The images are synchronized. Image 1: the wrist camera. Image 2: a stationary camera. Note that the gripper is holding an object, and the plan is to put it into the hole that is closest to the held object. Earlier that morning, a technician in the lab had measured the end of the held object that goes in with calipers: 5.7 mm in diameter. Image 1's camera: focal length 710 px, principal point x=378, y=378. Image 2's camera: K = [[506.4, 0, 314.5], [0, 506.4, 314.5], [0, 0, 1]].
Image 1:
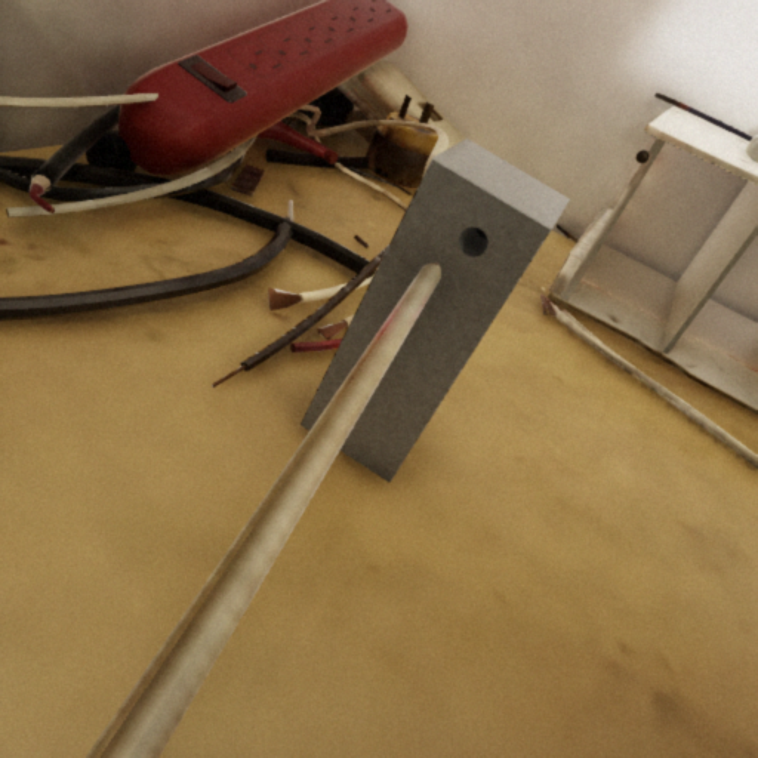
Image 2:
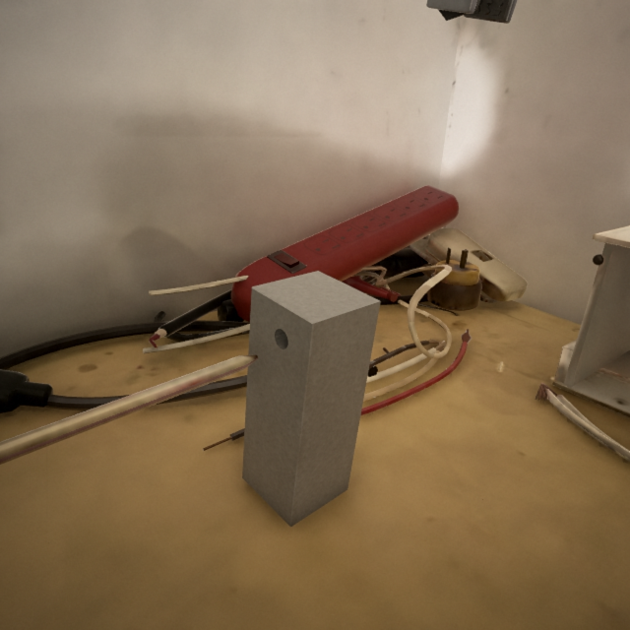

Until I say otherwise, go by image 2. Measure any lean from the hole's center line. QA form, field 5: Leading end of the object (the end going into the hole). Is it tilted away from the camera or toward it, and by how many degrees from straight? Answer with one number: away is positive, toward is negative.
6°
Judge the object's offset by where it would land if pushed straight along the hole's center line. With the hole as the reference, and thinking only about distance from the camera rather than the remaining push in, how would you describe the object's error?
Further from the camera than the target
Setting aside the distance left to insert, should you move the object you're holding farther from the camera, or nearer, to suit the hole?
Nearer
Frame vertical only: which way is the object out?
Toward the bottom
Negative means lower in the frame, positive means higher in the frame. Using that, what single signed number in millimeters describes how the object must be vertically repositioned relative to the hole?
+4 mm
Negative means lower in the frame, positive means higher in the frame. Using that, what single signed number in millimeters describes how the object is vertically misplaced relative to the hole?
-4 mm
